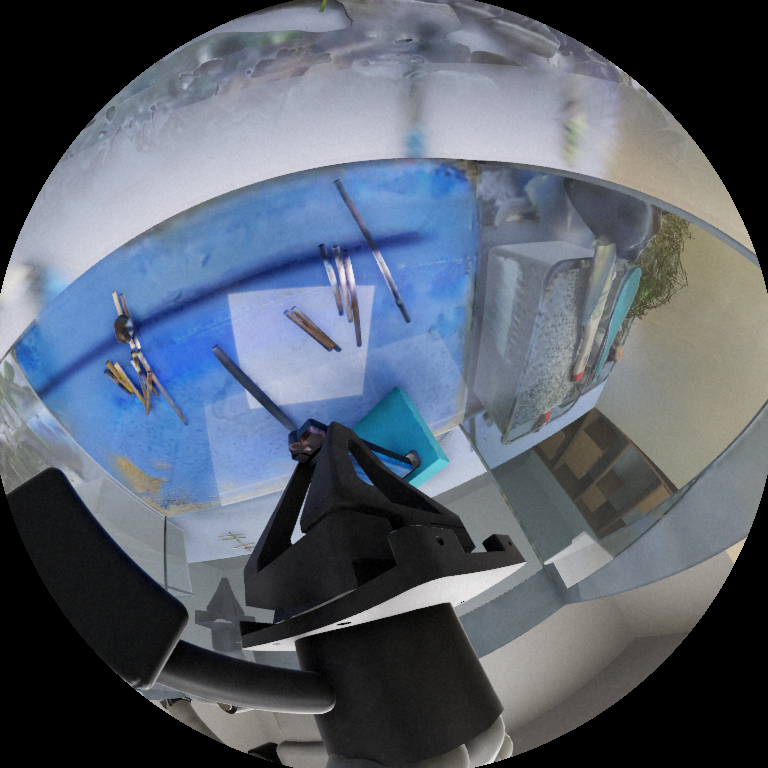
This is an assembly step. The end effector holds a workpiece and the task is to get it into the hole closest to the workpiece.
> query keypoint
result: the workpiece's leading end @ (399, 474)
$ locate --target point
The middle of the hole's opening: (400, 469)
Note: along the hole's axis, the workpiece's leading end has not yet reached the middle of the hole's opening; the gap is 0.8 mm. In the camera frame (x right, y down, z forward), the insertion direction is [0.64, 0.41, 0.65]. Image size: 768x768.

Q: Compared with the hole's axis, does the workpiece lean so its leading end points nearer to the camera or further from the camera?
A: nearer
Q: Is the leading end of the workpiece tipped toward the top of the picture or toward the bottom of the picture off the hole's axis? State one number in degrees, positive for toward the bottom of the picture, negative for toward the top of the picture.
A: +2
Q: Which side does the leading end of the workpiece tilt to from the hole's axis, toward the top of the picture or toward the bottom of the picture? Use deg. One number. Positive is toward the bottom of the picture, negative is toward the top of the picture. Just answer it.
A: +2
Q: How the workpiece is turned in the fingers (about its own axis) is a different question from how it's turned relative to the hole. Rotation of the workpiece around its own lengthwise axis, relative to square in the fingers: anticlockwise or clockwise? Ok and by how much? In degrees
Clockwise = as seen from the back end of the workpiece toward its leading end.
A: 3° clockwise
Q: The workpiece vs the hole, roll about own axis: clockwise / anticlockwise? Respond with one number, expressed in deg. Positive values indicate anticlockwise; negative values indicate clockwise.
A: 0
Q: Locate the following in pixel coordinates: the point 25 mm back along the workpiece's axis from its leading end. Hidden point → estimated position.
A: (374, 466)
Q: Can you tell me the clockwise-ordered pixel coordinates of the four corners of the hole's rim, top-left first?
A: (384, 474), (412, 451), (419, 464), (389, 487)
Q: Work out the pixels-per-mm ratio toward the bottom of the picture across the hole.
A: 1.4
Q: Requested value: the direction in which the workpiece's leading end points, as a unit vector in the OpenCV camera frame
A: [0.67, 0.43, 0.61]
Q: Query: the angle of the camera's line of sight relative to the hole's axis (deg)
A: 38
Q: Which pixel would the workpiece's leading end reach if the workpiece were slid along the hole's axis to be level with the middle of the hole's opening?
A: (400, 474)
